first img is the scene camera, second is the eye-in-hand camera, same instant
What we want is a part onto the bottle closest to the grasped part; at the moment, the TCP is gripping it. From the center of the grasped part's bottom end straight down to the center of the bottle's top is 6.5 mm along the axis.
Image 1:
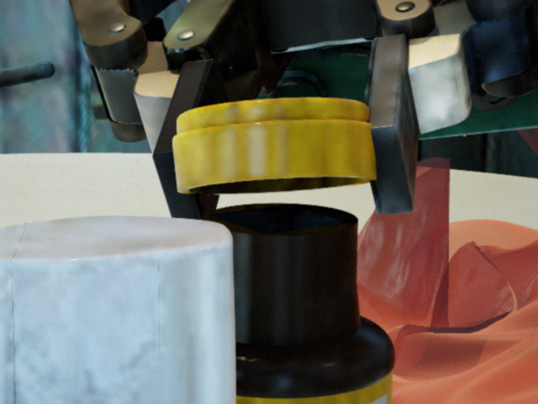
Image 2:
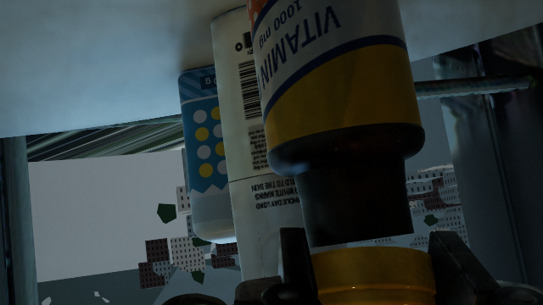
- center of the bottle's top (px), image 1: [279, 218]
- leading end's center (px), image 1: [277, 185]
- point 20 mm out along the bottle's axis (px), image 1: [280, 119]
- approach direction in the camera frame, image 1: [0.00, 0.98, 0.20]
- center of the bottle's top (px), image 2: [360, 241]
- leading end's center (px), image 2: [362, 263]
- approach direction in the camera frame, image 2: [-0.14, -0.98, 0.16]
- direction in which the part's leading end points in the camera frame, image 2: [-0.02, -0.91, 0.41]
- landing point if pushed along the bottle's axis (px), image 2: [358, 241]
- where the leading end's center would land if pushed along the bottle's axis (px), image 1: [276, 217]
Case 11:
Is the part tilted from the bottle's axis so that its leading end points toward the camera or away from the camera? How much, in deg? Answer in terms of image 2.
away, 15°
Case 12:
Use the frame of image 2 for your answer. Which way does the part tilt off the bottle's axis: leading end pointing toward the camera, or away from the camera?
away
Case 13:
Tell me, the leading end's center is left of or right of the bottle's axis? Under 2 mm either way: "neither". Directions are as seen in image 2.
neither
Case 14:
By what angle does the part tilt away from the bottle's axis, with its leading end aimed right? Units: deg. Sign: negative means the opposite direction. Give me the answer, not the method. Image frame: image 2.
4
